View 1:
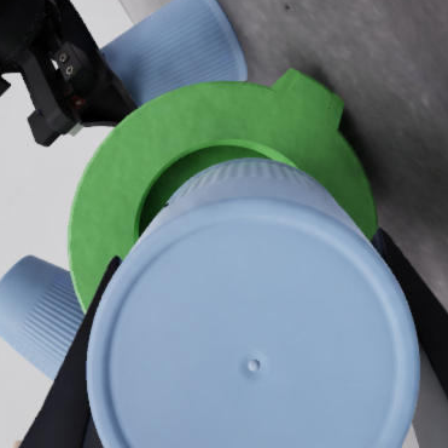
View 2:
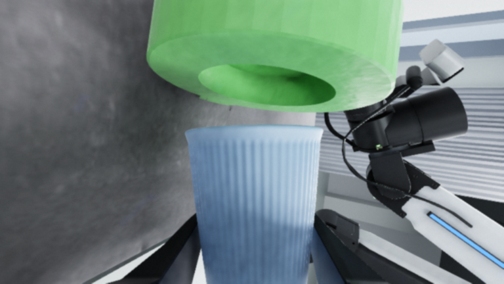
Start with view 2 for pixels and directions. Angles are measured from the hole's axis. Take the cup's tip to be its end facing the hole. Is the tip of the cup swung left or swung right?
It's swung left.
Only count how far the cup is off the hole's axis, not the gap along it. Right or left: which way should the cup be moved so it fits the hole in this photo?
right
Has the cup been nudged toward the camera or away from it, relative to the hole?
Toward it
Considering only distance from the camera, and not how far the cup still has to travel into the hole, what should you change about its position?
Move it farther from the camera
